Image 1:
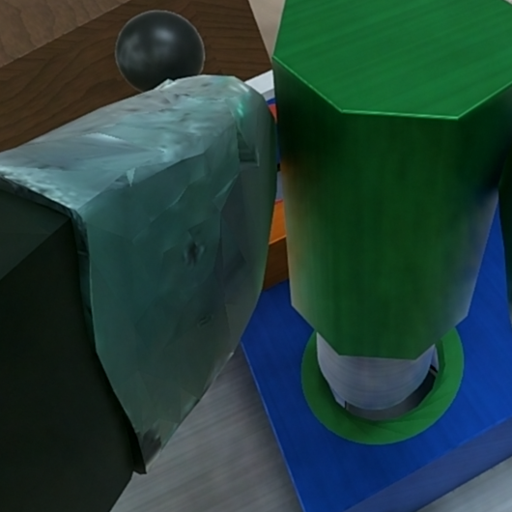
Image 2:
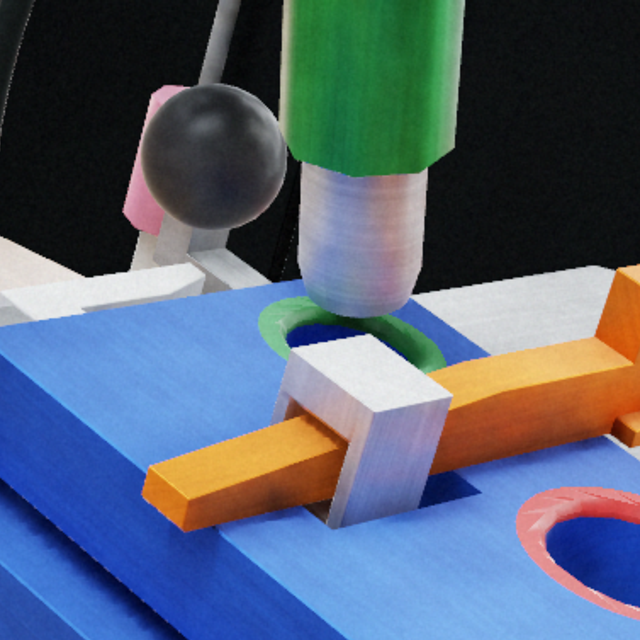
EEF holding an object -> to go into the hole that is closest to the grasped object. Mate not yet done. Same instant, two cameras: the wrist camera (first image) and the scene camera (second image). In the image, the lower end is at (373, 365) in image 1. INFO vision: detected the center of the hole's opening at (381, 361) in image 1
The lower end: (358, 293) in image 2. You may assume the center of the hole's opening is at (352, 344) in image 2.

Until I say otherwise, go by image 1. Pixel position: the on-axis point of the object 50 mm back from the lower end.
(393, 137)
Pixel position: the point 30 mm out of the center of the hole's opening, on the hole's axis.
(343, 256)
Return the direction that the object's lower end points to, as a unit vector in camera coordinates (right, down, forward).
[-0.04, 0.68, 0.73]
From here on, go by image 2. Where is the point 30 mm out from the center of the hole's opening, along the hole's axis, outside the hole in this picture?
(409, 149)
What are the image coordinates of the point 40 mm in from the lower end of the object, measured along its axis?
(372, 26)
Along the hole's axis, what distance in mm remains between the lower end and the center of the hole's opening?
6.1 mm
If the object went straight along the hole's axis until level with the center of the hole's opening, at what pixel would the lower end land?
(346, 331)
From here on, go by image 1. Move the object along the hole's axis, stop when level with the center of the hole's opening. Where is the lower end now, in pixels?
(379, 382)
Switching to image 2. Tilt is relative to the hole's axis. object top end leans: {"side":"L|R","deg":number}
{"side":"L","deg":11}
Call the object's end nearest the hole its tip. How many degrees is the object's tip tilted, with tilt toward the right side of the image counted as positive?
11°
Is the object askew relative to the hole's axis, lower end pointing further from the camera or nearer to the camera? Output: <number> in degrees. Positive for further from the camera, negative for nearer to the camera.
5
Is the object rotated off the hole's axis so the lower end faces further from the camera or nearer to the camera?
Further
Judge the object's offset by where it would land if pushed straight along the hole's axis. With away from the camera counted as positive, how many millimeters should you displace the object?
-3.5 mm
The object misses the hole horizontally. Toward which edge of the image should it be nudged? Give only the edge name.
right
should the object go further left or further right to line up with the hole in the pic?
further right
